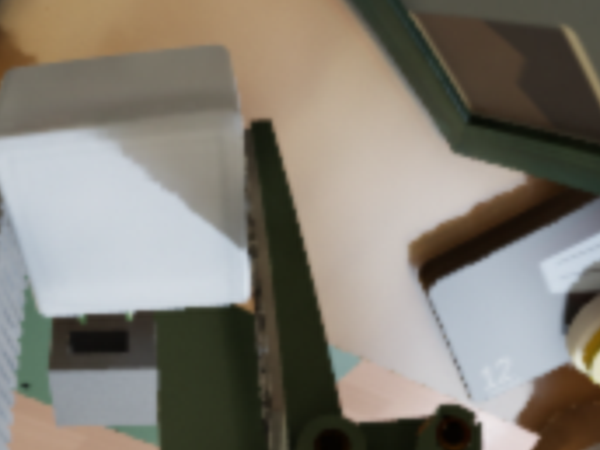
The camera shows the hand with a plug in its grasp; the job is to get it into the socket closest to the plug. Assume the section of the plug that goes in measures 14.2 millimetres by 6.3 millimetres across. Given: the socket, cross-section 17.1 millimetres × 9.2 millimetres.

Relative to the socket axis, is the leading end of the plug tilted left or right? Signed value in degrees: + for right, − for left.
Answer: +7
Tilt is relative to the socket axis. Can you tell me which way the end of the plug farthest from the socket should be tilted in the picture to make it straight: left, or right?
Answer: Right
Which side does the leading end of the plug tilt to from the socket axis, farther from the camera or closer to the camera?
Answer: farther
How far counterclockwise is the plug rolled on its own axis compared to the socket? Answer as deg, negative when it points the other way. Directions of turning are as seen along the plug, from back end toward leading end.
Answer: -3
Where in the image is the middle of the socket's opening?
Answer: (98, 341)
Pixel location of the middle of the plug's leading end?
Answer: (106, 314)
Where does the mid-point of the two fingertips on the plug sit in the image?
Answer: (129, 167)
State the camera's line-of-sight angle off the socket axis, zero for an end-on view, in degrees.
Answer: 44°
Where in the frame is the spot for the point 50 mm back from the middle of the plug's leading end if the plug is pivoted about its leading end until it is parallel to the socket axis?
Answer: (95, 157)
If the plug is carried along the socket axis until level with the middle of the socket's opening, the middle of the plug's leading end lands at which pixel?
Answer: (108, 345)
